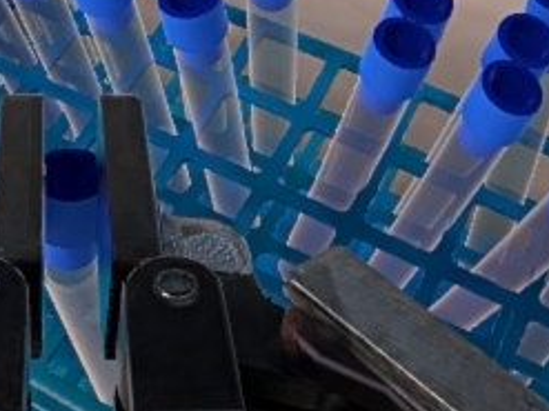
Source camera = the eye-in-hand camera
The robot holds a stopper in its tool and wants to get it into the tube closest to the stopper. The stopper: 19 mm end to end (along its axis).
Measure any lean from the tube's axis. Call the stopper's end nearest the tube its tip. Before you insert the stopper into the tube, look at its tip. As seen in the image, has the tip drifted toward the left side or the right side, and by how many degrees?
The left side, 14 degrees

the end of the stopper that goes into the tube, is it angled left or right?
left

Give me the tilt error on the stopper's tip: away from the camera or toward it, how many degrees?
Toward the camera, 14°

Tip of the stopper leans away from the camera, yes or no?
No

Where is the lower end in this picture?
(69, 253)

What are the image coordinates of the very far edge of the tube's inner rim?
(61, 238)

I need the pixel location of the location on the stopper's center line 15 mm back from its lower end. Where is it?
(69, 190)

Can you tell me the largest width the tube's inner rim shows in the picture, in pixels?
55 px

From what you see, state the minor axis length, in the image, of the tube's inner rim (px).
49 px

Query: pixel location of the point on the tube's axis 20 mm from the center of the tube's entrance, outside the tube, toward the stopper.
(49, 208)

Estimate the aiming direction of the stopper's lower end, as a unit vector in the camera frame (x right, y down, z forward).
[0.00, 0.79, 0.61]

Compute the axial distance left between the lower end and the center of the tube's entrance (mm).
4 mm

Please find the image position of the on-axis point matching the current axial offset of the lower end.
(66, 251)

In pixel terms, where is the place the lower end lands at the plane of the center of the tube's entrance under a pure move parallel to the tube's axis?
(73, 262)
